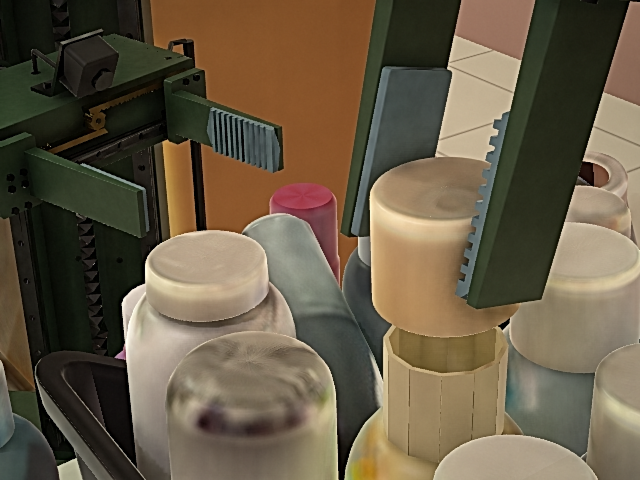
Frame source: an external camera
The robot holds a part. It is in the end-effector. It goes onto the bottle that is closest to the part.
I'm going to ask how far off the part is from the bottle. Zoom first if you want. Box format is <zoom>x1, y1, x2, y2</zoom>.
<zoom>280, 160, 580, 460</zoom>
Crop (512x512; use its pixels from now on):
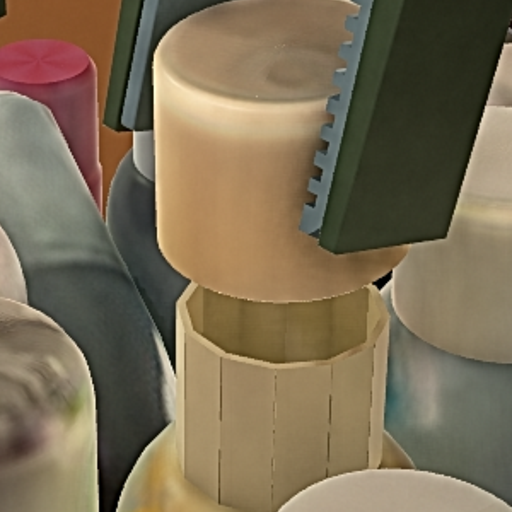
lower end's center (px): [284, 232]
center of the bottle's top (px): [282, 309]
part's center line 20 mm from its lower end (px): [282, 119]
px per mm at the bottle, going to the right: 6.3
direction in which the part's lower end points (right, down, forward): [0.07, 0.87, 0.49]

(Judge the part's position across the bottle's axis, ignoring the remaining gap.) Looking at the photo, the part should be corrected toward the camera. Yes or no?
No

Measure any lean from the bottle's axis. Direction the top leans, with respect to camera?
Toward the camera.

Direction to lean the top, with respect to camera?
Away from the camera.

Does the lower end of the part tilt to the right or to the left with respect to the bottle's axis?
right

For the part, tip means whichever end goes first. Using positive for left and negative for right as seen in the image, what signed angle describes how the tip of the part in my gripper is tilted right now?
-3°
